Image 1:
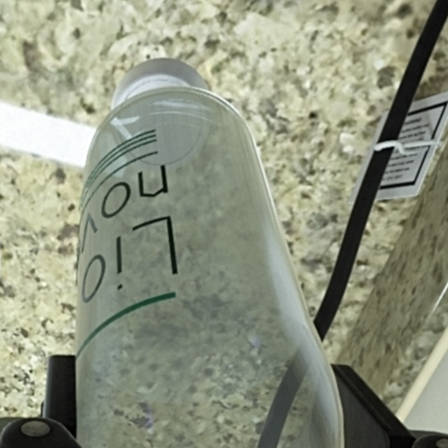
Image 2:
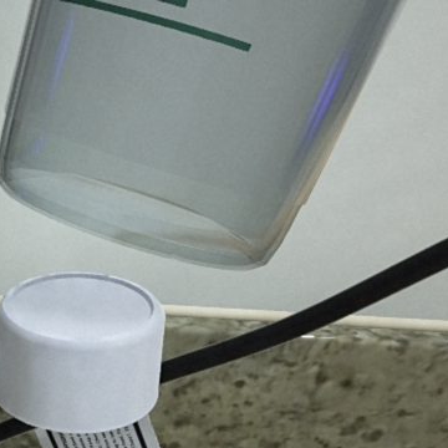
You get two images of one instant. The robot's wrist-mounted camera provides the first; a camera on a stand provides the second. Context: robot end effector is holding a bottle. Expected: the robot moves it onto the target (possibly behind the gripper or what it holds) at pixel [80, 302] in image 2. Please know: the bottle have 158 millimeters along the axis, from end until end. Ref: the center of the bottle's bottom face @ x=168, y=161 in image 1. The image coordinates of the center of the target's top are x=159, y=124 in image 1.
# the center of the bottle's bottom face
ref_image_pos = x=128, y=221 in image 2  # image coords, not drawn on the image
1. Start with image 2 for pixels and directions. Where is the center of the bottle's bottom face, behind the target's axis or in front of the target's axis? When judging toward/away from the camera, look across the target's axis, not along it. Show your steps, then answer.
Image 2: leading end at x=128, y=221, target at x=80, y=302
Image 1: leading end at x=168, y=161, target at x=159, y=124
Let g be the gap along the axis, d the offset away from image 2's camera, and s the offset to the right in image 2
s ≈ 7.5 mm
In image 2 it looks 15.5 mm out along the axis: 0.91 g + 0.42 d - 0.01 s = 15.5
In image 1 it looks 4.8 mm across the axis (right is positive): 0.99 d - 0.15 s = 4.8
Solving: g = 14.4 mm, d = 6.0 mm
Answer: Behind
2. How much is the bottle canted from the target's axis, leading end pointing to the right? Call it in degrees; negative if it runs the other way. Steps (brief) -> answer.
Leading end at x=128, y=221
30 mm back along its center line: x=193, y=40
If it were straight, that would be at x=152, y=35
The difference has a component of 43.3 px to the right
At about 6.15 px/mm, that's 43.3 / 6.15 = 7.0 mm
Its back end leans asin(7.0 / 30) = 13° that way, so its leading end points to the left
Answer: -13
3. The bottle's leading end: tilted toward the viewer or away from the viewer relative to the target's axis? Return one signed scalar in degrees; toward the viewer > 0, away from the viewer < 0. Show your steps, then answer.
If it were straight, the bottle would be seen about 71° from end-on
It's seen about 82° from end-on
Its back end leans 82 - 71 = 11° away from the viewer, so its leading end points toward the viewer
Answer: 11
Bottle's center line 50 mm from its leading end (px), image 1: x=181, y=259
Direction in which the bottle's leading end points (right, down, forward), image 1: [0.01, -0.72, 0.69]
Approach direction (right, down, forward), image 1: [0.12, -0.51, 0.85]
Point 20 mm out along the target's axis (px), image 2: x=90, y=200
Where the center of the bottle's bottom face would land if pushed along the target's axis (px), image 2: x=118, y=292
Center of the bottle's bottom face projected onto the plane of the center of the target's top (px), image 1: x=169, y=149
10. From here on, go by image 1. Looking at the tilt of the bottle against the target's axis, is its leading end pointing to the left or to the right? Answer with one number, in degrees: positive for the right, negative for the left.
-6
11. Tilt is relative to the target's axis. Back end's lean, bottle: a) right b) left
a
